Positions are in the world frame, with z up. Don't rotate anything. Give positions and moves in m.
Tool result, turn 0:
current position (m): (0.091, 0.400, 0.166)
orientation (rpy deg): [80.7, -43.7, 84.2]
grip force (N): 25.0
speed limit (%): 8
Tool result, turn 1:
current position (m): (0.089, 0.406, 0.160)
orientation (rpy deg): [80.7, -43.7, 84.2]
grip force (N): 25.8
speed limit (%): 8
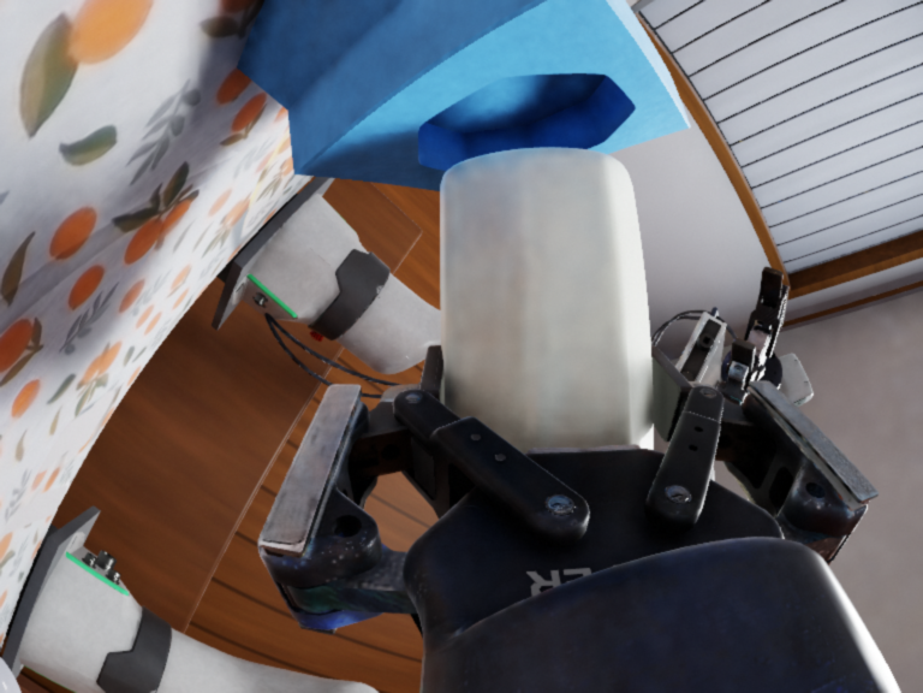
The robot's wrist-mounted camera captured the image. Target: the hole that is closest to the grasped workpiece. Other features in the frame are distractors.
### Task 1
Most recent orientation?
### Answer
[80.7, -43.7, 84.2]

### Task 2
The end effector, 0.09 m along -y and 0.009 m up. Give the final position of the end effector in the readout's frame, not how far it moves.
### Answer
(0.089, 0.316, 0.169)
